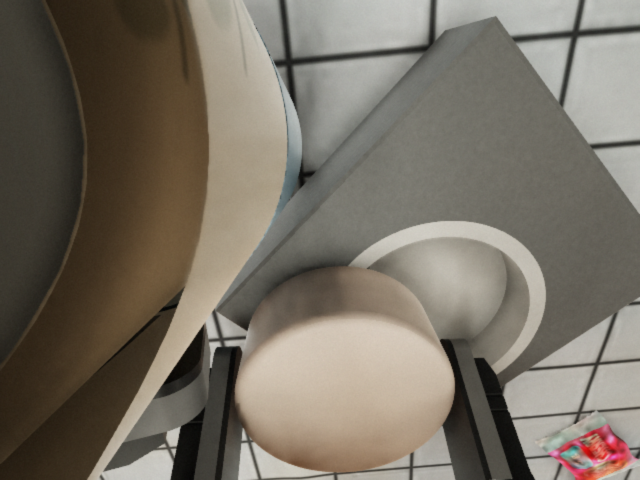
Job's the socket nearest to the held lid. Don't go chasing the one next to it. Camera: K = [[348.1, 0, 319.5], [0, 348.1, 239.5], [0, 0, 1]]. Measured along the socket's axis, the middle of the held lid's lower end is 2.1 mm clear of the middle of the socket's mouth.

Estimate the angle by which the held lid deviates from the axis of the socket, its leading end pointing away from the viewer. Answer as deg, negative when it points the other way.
1
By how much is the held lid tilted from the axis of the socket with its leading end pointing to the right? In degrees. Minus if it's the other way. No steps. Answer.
0
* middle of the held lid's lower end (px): [338, 344]
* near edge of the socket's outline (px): [416, 241]
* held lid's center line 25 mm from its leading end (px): [345, 405]
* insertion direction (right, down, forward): [-0.03, -0.44, 0.90]
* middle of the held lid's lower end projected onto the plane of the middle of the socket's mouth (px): [338, 339]
